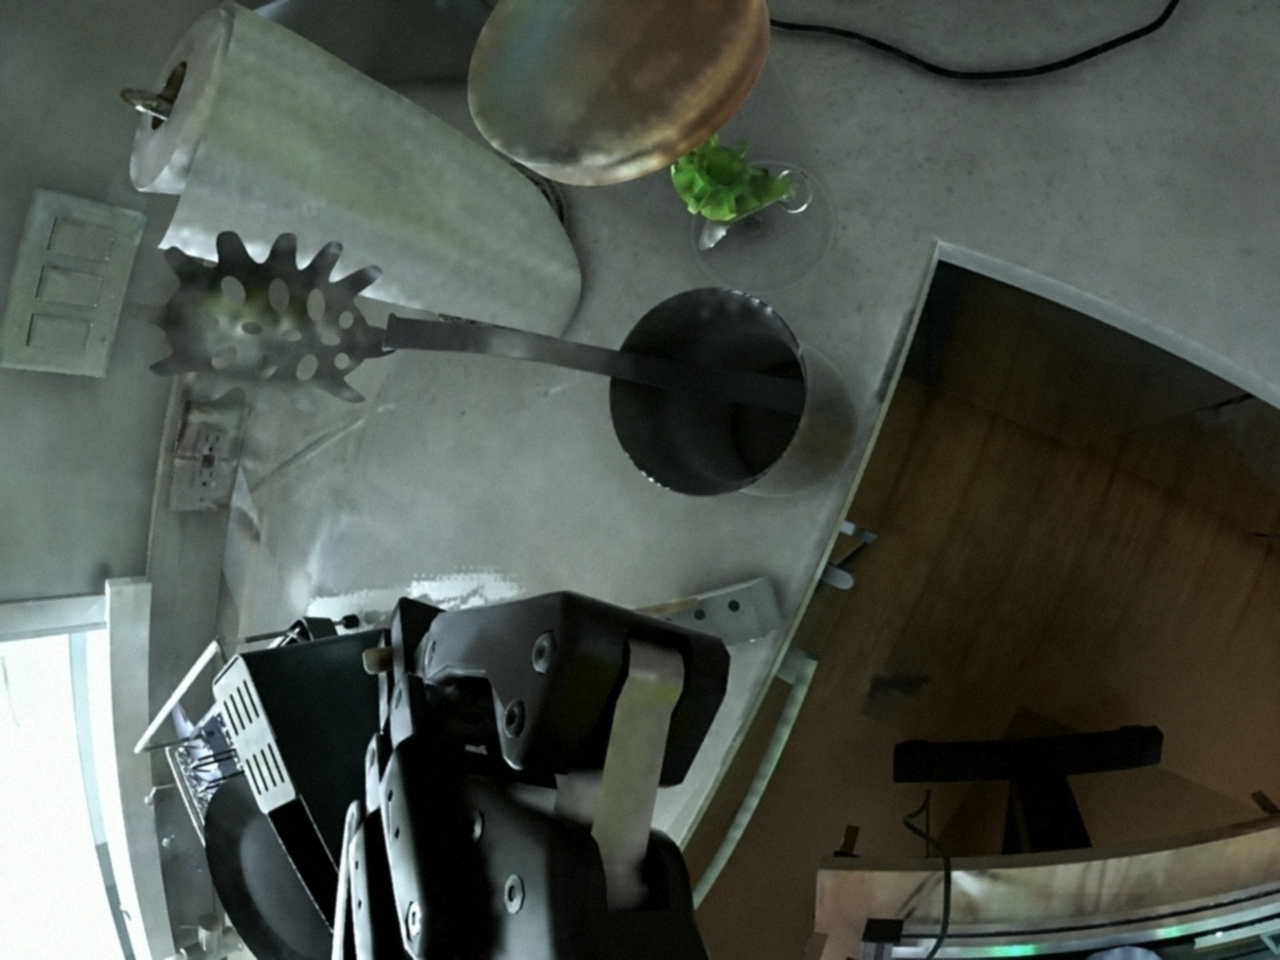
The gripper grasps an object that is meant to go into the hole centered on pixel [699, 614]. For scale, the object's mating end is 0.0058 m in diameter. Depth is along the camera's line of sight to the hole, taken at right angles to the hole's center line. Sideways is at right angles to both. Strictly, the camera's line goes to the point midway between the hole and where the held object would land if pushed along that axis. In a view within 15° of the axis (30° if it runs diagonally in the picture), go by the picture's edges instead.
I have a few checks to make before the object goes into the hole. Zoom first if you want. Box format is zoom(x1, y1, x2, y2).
zoom(650, 560, 750, 660)
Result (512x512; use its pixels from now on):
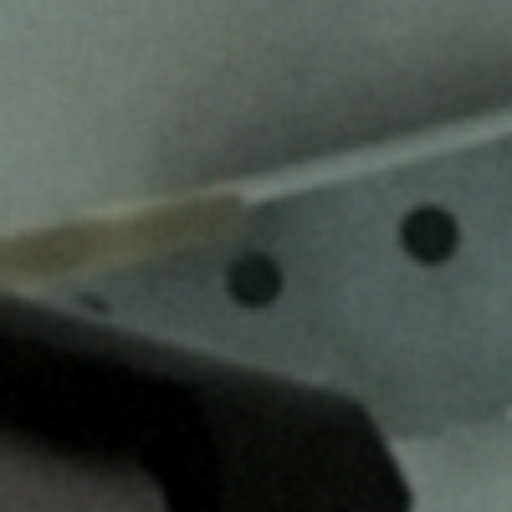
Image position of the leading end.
x=229, y=210
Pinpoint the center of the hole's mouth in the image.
x=253, y=279
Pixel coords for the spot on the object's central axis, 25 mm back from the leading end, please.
x=150, y=227
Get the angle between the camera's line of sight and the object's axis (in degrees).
20
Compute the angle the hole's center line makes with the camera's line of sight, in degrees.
24
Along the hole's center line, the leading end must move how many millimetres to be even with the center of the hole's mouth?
1 mm
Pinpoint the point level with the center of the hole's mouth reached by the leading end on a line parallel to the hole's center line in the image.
x=231, y=209
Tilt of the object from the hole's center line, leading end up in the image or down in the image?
down
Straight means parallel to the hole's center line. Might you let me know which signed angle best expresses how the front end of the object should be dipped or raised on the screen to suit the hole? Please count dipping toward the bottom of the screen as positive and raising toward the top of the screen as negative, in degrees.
-4°
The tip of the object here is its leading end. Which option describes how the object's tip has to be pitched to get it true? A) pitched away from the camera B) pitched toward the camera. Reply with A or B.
B
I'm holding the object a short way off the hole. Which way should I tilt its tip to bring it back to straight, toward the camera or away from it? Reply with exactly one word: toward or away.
toward
